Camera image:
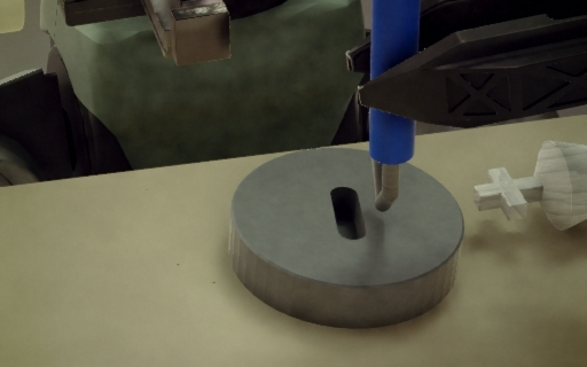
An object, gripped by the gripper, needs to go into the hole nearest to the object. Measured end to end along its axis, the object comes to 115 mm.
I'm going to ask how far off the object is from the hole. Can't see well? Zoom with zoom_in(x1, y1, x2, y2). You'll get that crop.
zoom_in(227, 0, 587, 360)
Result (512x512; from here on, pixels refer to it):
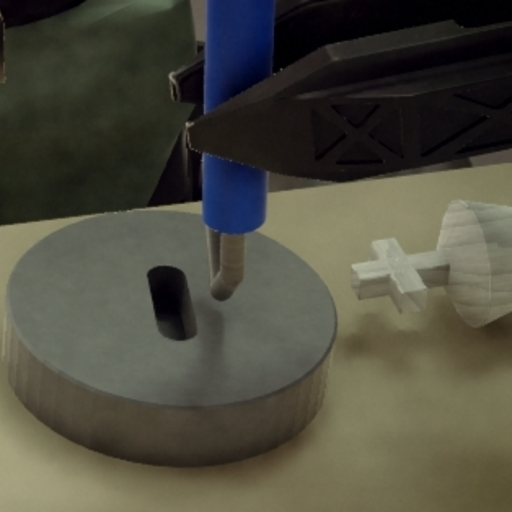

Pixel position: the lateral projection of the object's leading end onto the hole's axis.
(173, 290)

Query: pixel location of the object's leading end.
(221, 299)

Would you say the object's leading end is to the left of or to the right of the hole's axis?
right

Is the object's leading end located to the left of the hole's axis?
no

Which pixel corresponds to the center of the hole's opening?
(172, 302)

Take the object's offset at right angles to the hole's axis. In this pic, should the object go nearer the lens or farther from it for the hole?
Farther

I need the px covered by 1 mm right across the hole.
4.7

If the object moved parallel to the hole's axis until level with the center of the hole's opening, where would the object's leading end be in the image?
(219, 311)

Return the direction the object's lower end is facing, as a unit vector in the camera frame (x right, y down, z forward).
[0.01, 0.82, 0.57]

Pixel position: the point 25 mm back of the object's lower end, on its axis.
(223, 200)

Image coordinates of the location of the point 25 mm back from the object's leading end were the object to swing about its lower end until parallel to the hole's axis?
(234, 201)

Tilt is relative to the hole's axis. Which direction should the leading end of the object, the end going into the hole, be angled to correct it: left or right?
left
